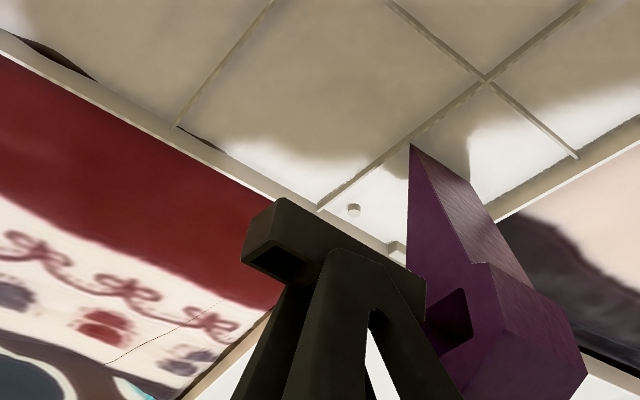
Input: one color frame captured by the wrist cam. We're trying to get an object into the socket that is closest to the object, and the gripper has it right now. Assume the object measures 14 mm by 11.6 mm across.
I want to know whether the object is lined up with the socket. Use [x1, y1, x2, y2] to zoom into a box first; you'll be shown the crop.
[240, 50, 590, 400]
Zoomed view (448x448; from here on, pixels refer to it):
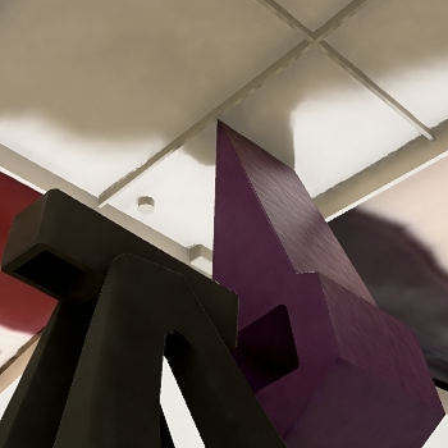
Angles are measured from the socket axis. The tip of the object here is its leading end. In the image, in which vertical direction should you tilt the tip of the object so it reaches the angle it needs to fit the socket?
Up
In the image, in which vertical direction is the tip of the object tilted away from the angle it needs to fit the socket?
Down
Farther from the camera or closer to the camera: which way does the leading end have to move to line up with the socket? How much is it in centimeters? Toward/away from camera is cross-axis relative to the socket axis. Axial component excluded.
farther, 0.3 cm
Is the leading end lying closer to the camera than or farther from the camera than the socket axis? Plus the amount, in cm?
closer, 0.3 cm
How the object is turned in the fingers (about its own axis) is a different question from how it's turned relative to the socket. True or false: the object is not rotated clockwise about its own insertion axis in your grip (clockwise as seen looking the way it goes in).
False
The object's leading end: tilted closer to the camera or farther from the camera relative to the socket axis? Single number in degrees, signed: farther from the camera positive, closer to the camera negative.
0
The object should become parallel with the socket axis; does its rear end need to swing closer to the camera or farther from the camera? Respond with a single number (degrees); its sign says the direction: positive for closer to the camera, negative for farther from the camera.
0
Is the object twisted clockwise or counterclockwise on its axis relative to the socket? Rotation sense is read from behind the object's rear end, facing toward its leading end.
clockwise
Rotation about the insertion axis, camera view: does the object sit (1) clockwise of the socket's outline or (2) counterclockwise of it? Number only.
1
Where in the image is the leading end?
(214, 330)
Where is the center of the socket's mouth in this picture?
(259, 353)
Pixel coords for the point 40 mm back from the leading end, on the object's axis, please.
(44, 236)
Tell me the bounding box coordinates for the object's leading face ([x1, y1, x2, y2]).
[187, 293, 242, 367]
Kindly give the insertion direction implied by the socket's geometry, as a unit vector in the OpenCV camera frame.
[0.79, 0.45, 0.41]
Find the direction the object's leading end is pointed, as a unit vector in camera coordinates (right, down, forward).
[0.78, 0.48, 0.40]
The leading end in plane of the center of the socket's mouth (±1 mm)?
no
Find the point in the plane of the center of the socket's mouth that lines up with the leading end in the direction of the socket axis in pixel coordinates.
(269, 358)
